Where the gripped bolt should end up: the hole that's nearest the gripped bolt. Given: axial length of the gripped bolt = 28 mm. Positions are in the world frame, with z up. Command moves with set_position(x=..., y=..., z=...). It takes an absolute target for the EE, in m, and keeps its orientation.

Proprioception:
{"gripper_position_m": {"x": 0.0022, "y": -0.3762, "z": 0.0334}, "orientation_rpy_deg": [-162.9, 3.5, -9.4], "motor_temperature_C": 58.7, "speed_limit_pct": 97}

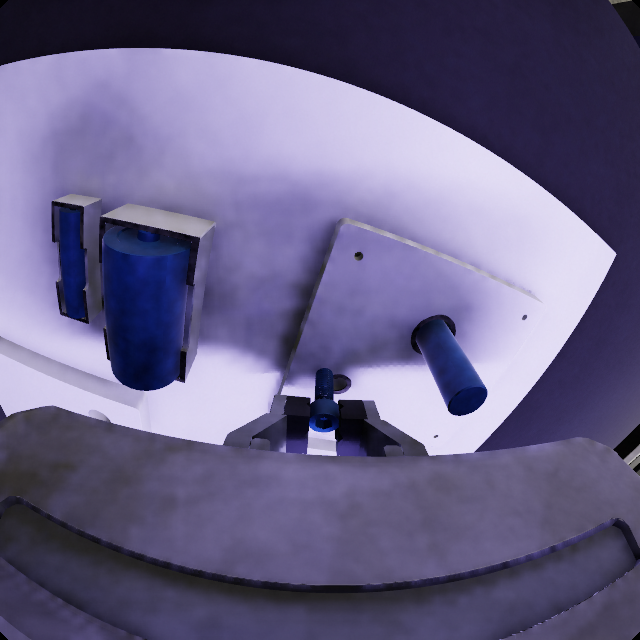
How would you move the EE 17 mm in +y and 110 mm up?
set_position(x=0.0022, y=-0.3592, z=0.1434)
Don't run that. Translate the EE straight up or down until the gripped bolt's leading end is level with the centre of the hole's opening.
set_position(x=0.0022, y=-0.3762, z=0.0328)
